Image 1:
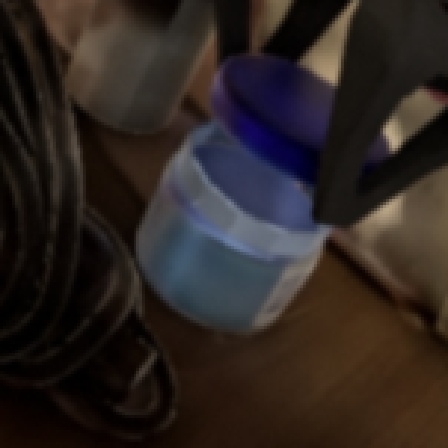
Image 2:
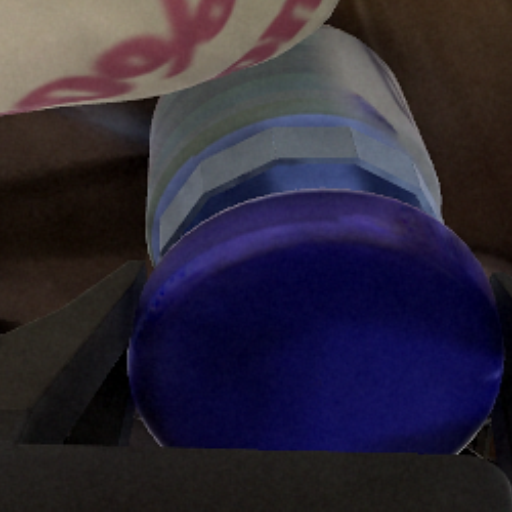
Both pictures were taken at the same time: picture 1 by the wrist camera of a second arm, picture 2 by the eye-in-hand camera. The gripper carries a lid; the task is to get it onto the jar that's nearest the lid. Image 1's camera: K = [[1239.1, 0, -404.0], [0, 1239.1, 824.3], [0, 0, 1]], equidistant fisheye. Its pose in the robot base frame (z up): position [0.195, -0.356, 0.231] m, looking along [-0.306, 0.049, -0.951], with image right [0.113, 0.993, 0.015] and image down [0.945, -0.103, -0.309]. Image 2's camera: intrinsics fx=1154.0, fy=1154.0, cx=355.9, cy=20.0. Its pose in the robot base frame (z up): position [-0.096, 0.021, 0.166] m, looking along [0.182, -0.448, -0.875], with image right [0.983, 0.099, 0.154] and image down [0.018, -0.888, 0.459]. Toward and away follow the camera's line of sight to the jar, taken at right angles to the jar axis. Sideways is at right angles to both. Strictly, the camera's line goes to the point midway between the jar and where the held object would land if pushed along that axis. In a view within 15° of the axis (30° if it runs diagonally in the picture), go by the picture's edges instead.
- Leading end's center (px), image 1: (294, 140)
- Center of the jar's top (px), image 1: (264, 174)
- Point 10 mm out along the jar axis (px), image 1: (277, 152)
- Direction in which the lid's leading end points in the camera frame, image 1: [-0.01, 0.42, 0.91]
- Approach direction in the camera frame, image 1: [-0.02, 0.31, 0.95]
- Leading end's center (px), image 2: (319, 325)
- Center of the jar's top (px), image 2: (306, 278)
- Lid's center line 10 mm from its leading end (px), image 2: (320, 368)
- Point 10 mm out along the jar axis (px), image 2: (312, 316)
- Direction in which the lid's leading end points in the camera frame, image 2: [-0.04, -0.44, 0.89]
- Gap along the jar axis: 16 mm
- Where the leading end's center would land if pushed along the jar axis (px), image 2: (308, 262)
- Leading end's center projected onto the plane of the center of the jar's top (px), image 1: (273, 175)
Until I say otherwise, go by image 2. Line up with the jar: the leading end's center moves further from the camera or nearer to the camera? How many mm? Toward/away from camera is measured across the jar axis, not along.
3 mm further
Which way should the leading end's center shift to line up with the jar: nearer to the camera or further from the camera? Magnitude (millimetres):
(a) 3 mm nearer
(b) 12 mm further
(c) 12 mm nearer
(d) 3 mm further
d
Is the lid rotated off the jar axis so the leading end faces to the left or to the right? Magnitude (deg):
6 deg right
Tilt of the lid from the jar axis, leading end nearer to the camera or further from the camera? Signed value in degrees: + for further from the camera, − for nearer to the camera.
+2
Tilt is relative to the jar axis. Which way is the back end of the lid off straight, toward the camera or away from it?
Toward the camera, by 2°.
